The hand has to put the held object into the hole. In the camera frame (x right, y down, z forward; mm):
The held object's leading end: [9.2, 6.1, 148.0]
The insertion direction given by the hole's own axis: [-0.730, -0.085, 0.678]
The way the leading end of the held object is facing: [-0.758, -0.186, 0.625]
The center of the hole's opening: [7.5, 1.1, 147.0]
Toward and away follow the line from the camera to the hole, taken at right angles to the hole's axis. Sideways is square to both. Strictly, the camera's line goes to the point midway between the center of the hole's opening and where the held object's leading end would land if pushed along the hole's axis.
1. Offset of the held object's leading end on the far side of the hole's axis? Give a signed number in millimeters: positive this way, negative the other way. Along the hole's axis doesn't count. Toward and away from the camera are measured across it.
2.5

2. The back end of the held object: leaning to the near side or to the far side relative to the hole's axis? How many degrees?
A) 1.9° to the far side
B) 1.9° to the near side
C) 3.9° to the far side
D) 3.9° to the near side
C

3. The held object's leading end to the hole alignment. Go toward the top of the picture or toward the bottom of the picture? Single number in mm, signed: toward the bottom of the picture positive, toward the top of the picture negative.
-4.7

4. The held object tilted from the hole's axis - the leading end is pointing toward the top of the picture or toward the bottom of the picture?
up
